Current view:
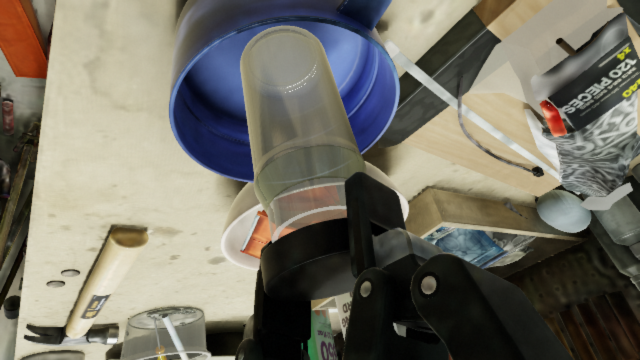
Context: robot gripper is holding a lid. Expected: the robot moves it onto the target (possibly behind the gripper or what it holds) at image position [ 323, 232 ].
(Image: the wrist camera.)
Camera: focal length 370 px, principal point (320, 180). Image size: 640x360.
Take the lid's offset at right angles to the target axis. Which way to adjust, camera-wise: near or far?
Far.
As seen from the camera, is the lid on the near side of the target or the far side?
near
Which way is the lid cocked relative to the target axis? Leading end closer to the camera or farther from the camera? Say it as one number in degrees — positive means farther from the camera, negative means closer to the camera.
-1
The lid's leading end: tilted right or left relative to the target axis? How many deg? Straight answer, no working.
0°
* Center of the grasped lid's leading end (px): (327, 249)
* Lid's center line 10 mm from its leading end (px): (333, 275)
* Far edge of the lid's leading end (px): (331, 270)
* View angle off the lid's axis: 69°
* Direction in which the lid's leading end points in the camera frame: [-0.21, -0.82, 0.52]
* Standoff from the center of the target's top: 8 mm
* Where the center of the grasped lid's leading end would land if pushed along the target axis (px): (322, 230)
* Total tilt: 1°
